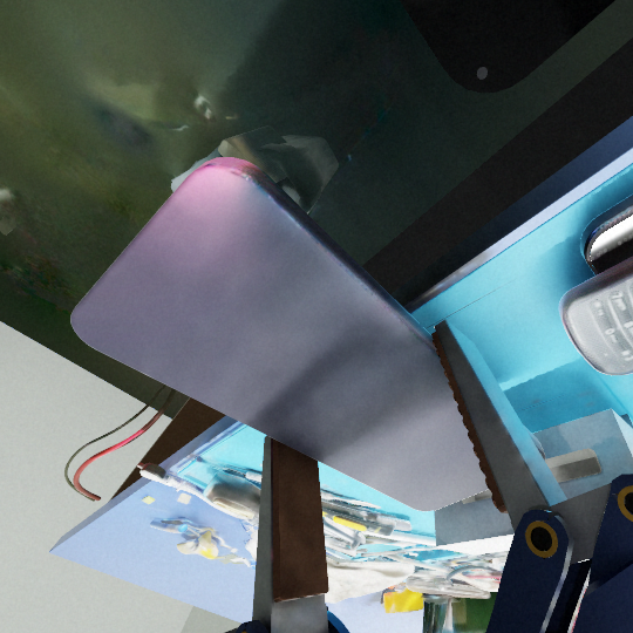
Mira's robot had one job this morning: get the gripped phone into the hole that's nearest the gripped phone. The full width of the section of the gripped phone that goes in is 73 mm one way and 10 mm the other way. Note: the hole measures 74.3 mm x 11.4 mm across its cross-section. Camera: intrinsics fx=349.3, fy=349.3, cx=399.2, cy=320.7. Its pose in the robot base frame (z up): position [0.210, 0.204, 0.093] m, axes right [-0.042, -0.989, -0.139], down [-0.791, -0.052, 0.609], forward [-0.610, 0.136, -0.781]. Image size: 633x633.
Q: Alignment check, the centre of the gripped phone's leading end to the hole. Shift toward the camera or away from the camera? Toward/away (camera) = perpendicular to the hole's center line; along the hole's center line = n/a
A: toward
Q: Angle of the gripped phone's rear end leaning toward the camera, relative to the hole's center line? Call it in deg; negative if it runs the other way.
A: 1
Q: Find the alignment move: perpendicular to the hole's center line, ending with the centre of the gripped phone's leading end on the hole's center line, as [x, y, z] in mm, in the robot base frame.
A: [10.5, -12.1, -0.7]
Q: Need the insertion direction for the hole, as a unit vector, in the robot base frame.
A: [-0.74, -0.63, -0.24]
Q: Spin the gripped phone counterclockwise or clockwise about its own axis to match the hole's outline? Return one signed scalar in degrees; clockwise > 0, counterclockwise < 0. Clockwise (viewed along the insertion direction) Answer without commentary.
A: 9
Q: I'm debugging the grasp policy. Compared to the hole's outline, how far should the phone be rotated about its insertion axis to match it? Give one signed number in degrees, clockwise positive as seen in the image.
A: 9°
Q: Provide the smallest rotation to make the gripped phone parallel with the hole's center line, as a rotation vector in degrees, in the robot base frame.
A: [3, -5, 5]
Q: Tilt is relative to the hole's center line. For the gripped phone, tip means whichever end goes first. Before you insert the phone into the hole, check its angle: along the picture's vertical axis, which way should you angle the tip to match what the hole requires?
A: Up
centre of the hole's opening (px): (521, 477)
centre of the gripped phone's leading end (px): (482, 482)
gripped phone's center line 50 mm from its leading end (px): (424, 442)
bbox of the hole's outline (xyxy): [459, 446, 602, 504]
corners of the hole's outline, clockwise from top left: (459, 482), (593, 446), (602, 472), (462, 504)
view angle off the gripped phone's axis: 33°
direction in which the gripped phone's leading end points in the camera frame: [0.62, 0.58, 0.52]
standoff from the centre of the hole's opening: 11 mm
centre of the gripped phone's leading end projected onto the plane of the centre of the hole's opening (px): (494, 487)
